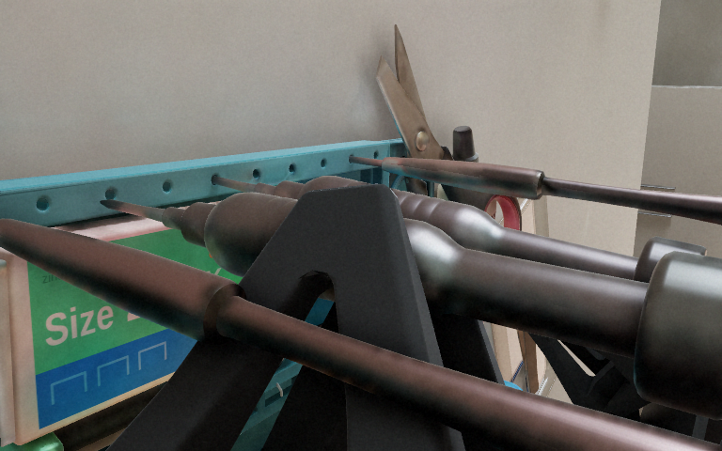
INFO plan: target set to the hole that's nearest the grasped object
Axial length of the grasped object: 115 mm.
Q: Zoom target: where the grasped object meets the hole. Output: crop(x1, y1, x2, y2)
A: crop(50, 140, 210, 300)
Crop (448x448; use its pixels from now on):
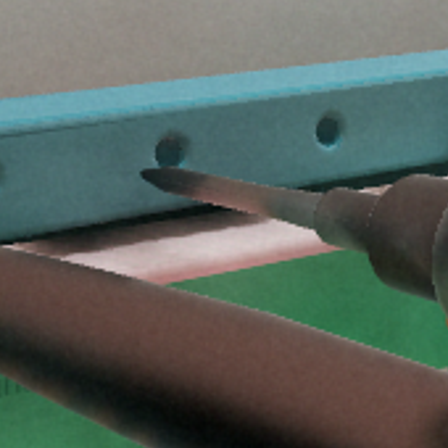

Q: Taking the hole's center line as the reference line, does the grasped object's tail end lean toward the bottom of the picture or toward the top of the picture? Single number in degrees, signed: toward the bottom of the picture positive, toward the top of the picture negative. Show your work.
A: Leading end at (144, 173)
20 mm back along its center line: (328, 214)
If it were straight, that would be at (330, 207)
The difference has a component of 6.8 px toward the bottom of the picture
At about 14.9 px/mm, that's 6.8 / 14.9 = 0.5 mm
Its tail end leans asin(0.5 / 20) = 1° that way, so its leading end points toward the top of the picture
Answer: 1

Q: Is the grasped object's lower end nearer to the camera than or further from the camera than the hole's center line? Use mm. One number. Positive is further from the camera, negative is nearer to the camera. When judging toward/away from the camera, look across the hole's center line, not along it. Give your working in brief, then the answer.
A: Leading end at (144, 173), hole at (172, 154)
Gap along the axis ≈ 1.3 mm
Pushed straight in, it lands at (133, 171)
Its miss has a component of 35.0 px nearer to the camera
Scale that way ≈ 11.68 px/mm
Offset = 35.0 / 11.68 = 3.0 mm
Answer: -3.0

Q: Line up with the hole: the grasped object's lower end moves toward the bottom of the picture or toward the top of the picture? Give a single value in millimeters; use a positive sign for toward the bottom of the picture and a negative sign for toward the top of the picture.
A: -1.8
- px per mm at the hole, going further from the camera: 11.5
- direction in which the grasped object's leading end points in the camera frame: [-0.83, -0.16, 0.53]
